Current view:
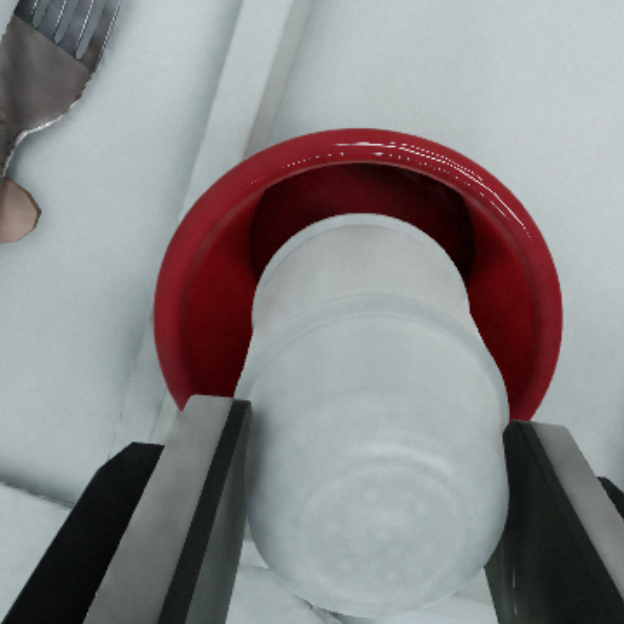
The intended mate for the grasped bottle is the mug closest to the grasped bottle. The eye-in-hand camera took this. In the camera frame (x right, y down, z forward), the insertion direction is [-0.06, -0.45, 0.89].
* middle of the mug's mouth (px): (359, 347)
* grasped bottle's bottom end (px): (361, 321)
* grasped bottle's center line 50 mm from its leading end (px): (373, 438)
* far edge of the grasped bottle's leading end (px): (365, 416)
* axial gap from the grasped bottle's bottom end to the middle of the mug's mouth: 3.0 mm
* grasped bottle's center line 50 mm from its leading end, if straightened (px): (368, 459)
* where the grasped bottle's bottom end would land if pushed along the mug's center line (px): (361, 316)
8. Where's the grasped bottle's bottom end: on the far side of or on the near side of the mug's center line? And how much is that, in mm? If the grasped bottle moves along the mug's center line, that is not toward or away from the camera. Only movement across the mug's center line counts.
near side, 7.4 mm
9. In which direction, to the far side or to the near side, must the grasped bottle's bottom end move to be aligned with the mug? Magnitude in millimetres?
far side, 7.4 mm
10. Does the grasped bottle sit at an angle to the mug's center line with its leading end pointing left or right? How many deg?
left, 1°
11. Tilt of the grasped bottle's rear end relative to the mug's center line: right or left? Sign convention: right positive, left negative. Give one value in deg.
1
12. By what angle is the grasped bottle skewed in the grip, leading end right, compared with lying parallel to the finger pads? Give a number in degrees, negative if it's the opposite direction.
0
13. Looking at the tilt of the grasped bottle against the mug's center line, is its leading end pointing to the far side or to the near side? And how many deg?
far side, 4°
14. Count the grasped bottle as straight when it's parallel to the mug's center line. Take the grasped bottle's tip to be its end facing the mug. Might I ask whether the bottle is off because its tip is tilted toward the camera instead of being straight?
No
